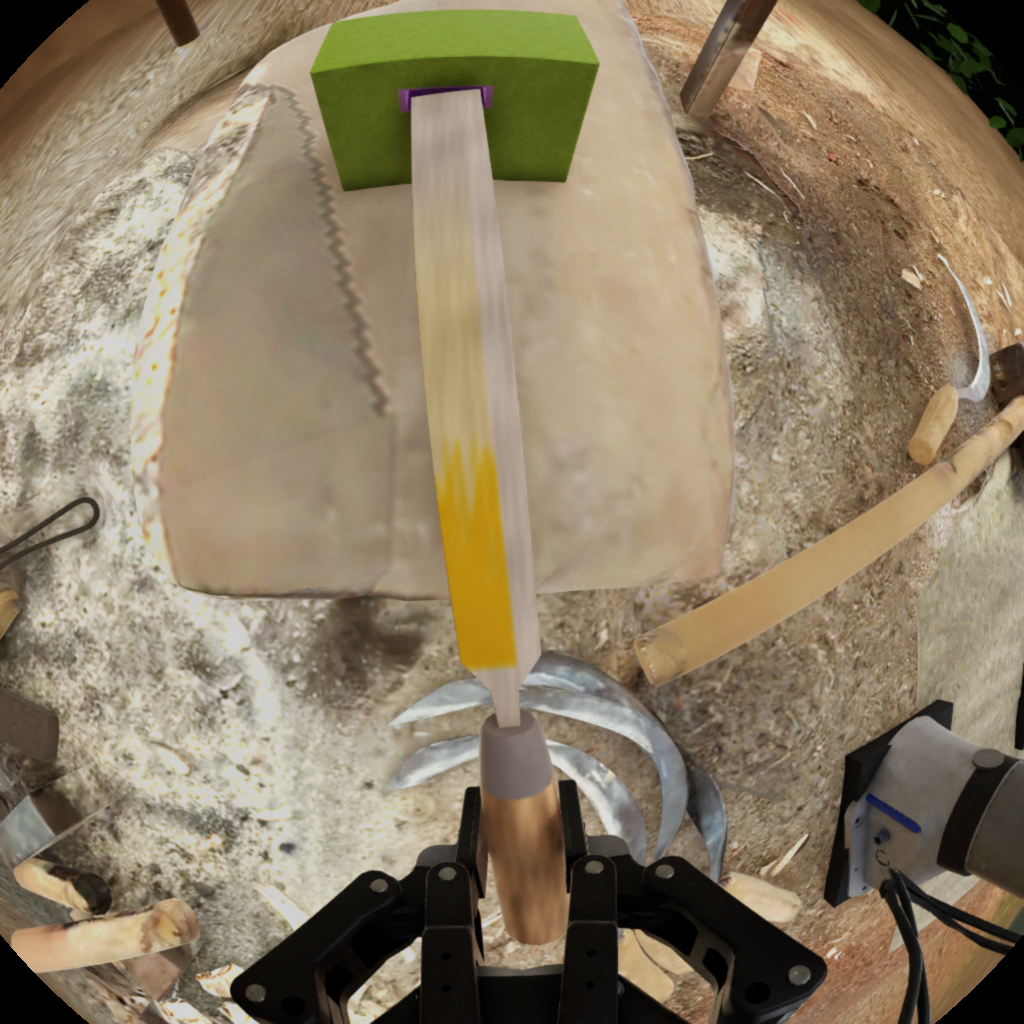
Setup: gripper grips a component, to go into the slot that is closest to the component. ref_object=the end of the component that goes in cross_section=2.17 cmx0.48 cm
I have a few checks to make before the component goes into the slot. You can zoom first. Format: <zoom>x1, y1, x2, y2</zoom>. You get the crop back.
<zoom>300, 30, 590, 320</zoom>
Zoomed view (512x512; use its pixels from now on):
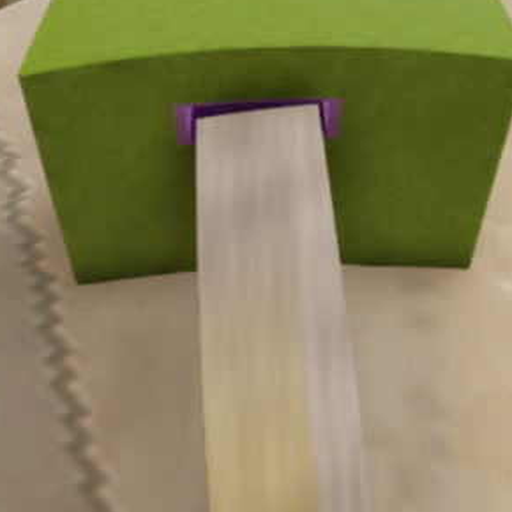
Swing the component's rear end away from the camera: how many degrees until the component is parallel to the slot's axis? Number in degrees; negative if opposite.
-13
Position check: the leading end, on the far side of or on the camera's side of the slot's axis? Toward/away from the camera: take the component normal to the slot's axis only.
camera's side
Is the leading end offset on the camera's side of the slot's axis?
yes
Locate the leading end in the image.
[257, 117]
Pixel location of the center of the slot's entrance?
[257, 120]
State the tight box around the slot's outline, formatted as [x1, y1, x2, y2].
[185, 101, 329, 142]
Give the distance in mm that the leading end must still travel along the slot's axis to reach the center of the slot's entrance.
5.5 mm
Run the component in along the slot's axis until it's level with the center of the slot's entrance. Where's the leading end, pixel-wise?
[257, 103]
